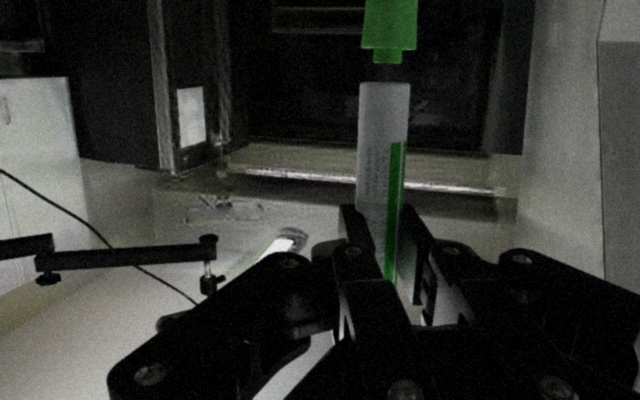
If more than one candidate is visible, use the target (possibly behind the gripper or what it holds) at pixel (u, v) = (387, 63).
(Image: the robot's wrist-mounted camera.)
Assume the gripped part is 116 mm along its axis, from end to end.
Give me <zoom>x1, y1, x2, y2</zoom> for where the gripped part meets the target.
<zoom>310, 20, 450, 160</zoom>
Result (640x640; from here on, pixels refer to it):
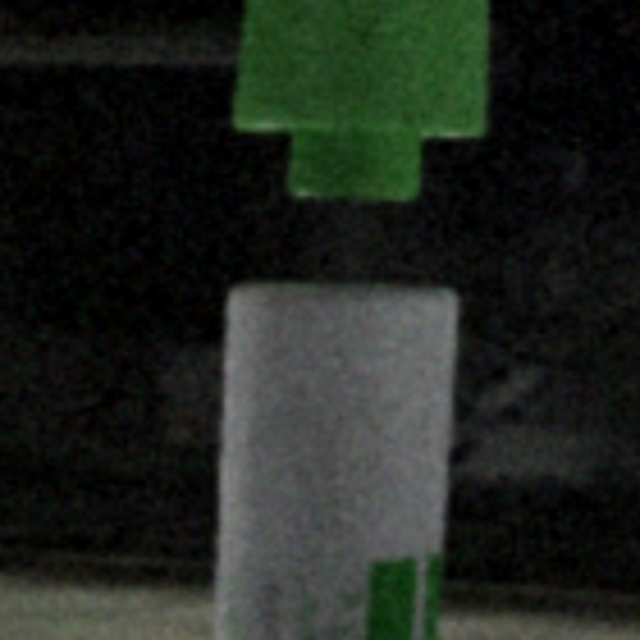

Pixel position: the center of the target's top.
[352, 198]

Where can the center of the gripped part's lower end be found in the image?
[343, 287]

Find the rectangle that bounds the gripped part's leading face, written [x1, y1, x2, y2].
[228, 283, 458, 291]

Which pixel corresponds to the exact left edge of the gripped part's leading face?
[228, 285]

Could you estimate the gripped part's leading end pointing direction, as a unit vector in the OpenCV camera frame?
[0.01, -0.96, -0.29]

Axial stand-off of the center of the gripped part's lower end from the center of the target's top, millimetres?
6.3 mm

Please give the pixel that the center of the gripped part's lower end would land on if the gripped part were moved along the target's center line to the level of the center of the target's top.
[349, 198]

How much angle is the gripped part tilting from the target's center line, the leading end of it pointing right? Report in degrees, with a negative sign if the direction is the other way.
-1.0
